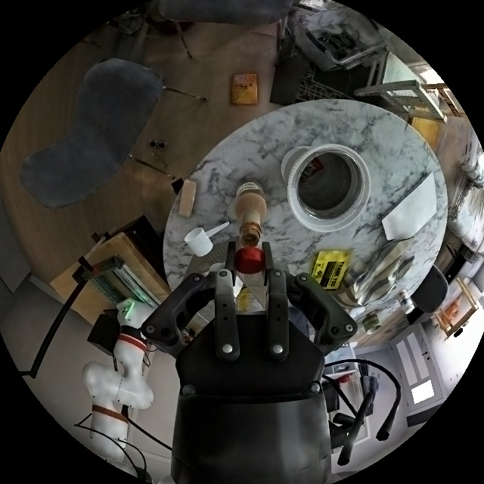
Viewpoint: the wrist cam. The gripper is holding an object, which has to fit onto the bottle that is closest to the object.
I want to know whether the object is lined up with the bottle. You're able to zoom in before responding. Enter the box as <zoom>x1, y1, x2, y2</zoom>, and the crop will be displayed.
<zoom>200, 200, 300, 300</zoom>
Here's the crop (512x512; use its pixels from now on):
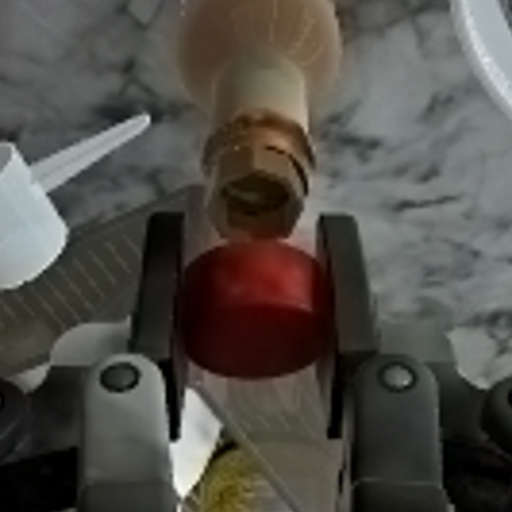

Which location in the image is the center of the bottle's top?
[253, 209]

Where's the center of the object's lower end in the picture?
[252, 283]

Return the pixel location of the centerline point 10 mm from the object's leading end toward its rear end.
[251, 330]

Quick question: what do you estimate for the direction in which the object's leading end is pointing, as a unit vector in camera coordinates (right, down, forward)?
[0.04, -0.75, 0.66]

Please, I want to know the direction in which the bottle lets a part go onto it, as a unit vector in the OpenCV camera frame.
[0.04, -0.58, 0.82]

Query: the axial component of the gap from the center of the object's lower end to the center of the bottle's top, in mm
36.4

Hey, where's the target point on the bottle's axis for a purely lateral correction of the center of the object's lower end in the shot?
[252, 323]

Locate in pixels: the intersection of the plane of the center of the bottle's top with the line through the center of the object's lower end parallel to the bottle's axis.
[253, 172]

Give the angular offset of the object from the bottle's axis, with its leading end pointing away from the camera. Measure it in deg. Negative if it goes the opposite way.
-13.2

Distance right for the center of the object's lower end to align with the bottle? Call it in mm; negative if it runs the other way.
0.2

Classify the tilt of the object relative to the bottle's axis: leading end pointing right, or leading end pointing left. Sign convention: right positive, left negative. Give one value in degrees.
0.2

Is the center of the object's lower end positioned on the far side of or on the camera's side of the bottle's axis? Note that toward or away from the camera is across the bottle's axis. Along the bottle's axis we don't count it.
camera's side

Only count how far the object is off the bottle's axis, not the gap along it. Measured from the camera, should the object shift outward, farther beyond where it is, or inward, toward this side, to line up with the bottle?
Outward

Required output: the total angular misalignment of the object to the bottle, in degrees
13.2

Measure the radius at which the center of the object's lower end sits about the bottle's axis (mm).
9.4
